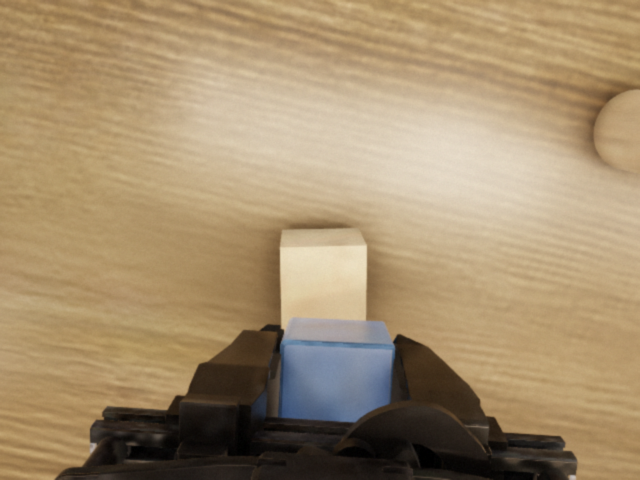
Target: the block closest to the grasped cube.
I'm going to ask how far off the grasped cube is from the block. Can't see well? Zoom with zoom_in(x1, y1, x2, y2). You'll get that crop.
zoom_in(160, 150, 460, 450)
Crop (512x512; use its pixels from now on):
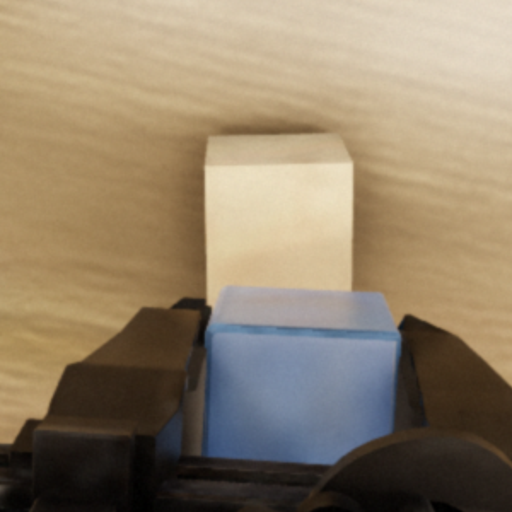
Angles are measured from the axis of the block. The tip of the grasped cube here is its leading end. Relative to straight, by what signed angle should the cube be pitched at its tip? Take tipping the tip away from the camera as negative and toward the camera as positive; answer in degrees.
+10°
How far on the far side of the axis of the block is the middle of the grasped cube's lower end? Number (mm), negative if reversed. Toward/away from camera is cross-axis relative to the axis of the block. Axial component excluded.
+0.7
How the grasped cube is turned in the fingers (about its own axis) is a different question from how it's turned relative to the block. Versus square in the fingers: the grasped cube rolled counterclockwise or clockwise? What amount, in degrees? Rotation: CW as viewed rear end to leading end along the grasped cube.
1° counterclockwise
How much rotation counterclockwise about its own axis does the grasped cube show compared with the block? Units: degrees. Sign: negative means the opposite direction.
-3
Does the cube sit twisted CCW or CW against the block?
It sits twisted 3° CW.
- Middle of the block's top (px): [279, 310]
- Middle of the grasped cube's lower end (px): [297, 370]
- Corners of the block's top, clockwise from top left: [203, 164], [354, 162], [350, 446], [209, 449]
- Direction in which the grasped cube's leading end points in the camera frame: [0.02, -0.07, 1.00]
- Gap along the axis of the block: 27.3 mm
